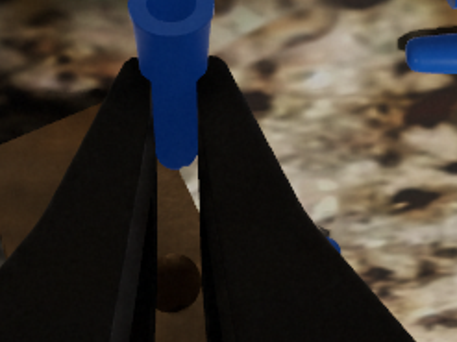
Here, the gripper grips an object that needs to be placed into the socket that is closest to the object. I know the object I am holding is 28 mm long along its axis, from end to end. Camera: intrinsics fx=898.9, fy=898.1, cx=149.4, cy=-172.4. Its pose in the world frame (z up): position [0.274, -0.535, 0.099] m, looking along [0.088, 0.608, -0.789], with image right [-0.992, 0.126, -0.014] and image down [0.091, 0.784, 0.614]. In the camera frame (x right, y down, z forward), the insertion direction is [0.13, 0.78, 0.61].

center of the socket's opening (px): (172, 282)
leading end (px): (176, 155)
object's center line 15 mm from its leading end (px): (173, 79)
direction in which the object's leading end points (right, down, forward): [0.04, 0.80, 0.59]
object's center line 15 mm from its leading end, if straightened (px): (162, 82)
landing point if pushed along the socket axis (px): (200, 279)
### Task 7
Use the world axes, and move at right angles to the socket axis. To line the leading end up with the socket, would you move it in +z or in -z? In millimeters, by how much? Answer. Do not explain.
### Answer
0.3 mm +z
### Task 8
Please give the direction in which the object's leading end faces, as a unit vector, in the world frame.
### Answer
[0.09, 1.00, 0.03]
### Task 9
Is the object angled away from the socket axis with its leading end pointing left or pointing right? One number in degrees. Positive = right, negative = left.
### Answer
-5
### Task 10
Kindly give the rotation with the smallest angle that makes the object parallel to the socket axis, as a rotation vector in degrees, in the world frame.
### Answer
[-1, 0, 5]
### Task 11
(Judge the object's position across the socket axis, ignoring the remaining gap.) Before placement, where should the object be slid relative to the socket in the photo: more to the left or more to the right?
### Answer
It should be slid more to the left.
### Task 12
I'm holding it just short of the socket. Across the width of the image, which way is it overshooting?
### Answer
To the right.
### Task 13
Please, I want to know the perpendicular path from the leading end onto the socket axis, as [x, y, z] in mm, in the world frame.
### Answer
[4.2, 0.0, 0.3]
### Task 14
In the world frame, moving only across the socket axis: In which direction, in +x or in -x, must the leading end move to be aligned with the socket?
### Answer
+x
